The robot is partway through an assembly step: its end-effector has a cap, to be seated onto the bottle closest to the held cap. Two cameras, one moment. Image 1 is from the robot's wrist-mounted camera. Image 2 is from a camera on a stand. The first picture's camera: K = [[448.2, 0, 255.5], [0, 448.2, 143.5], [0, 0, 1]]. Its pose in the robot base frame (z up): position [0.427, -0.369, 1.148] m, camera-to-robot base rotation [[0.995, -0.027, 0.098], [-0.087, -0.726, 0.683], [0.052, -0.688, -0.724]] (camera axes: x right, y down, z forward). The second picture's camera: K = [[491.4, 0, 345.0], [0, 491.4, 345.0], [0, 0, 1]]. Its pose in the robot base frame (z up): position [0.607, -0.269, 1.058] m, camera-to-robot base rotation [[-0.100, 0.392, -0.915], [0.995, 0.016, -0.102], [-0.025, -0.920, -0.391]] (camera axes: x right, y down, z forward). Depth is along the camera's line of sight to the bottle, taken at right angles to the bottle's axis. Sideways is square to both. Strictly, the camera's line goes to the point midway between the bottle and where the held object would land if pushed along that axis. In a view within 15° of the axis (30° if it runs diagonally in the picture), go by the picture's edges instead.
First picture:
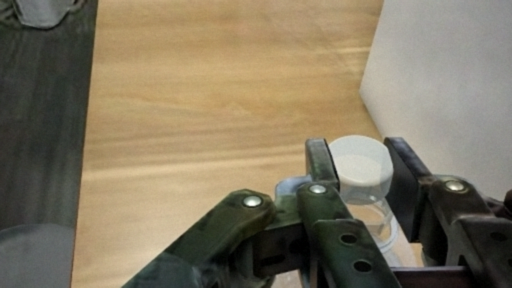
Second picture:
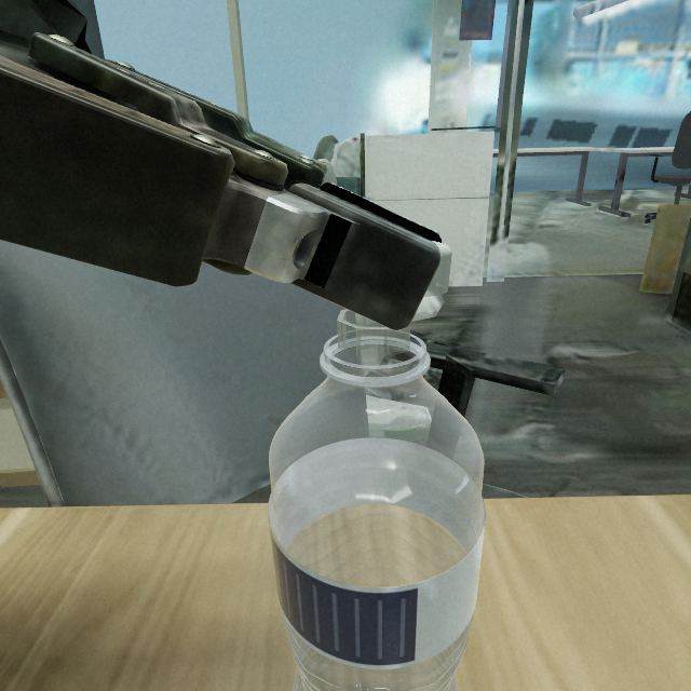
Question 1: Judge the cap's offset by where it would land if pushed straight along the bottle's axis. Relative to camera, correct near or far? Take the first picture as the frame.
Near
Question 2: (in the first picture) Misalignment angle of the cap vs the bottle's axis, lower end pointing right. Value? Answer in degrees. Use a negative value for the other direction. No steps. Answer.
6
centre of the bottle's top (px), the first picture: x=368, y=203
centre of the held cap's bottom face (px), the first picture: x=355, y=178
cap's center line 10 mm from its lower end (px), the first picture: x=358, y=159
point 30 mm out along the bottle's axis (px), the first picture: x=389, y=148
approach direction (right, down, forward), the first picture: [-0.05, 0.69, 0.72]
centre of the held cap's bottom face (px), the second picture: x=399, y=286
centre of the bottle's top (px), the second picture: x=374, y=315
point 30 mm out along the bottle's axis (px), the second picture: x=374, y=197
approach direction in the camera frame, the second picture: [0.03, 0.92, 0.39]
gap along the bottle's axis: 6.8 mm
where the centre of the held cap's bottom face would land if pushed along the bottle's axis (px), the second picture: x=399, y=310
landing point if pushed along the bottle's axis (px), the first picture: x=351, y=189
